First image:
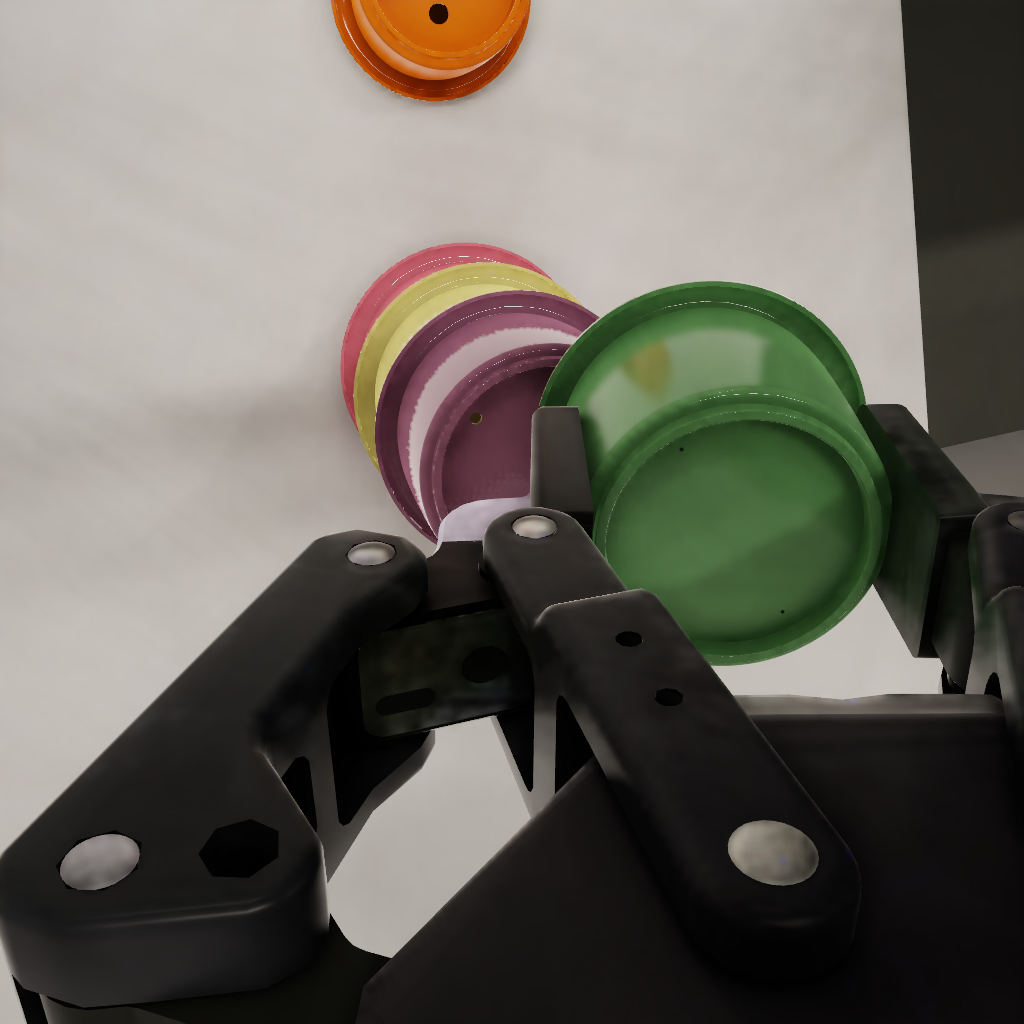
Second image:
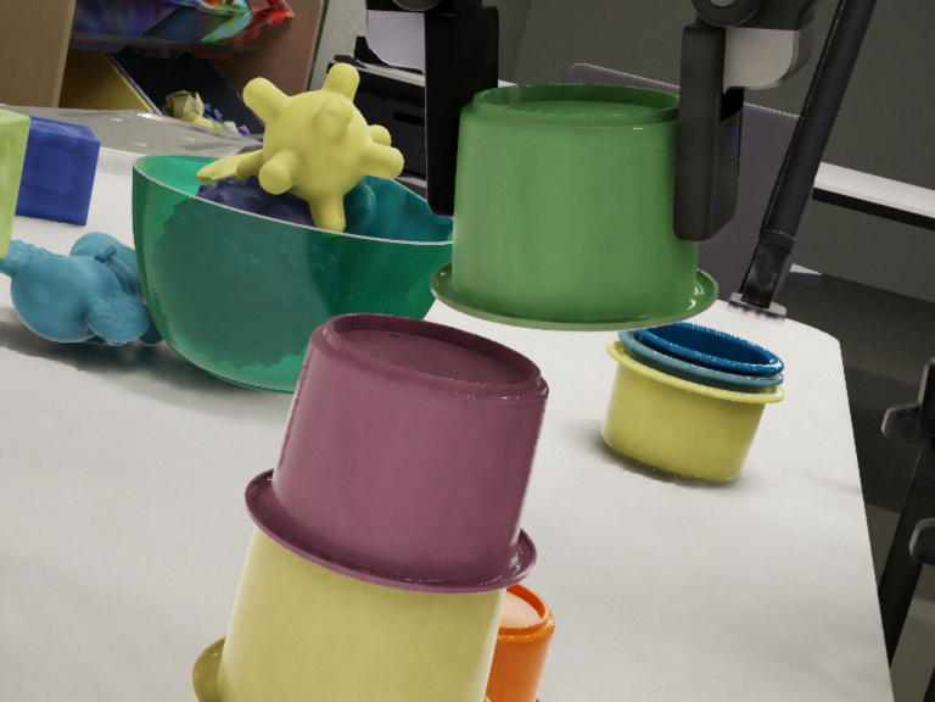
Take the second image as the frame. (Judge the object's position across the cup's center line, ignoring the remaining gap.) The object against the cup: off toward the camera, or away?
away
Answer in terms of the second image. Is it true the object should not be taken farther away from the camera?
Yes
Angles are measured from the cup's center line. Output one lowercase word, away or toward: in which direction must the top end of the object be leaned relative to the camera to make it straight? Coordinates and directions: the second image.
away
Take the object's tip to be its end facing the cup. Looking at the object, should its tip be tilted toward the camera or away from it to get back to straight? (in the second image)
toward
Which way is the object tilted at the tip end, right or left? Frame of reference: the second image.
Right
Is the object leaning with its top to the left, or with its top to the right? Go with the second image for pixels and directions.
Top to the left
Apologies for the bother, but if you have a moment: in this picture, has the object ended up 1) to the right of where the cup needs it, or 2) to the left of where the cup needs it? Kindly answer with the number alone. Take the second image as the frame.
1
